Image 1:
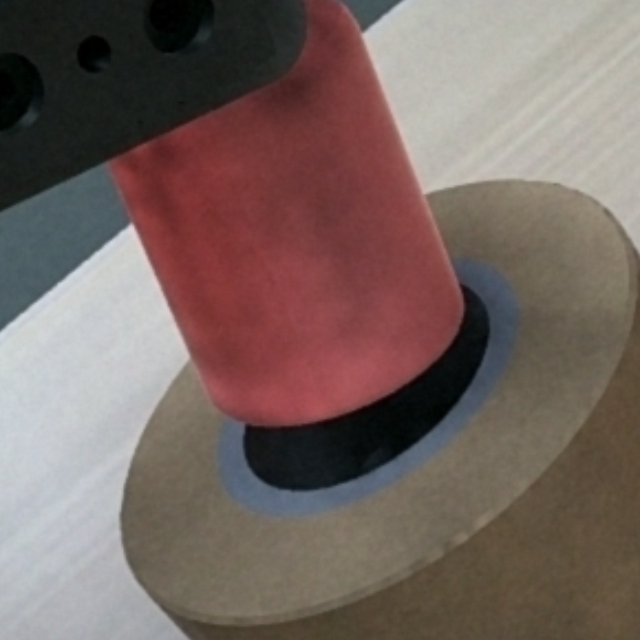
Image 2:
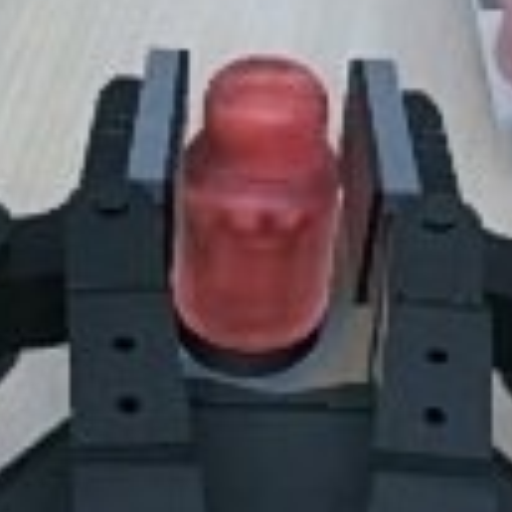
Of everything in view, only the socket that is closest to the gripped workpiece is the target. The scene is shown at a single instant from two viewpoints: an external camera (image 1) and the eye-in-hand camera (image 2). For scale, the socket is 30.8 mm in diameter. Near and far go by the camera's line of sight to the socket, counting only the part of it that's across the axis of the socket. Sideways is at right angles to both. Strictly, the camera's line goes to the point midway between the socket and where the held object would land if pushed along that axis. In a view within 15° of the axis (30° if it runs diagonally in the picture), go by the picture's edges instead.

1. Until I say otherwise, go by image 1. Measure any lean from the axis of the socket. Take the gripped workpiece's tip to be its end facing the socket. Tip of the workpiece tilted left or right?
Left
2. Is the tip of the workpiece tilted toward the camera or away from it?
toward
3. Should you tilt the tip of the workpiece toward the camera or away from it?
away
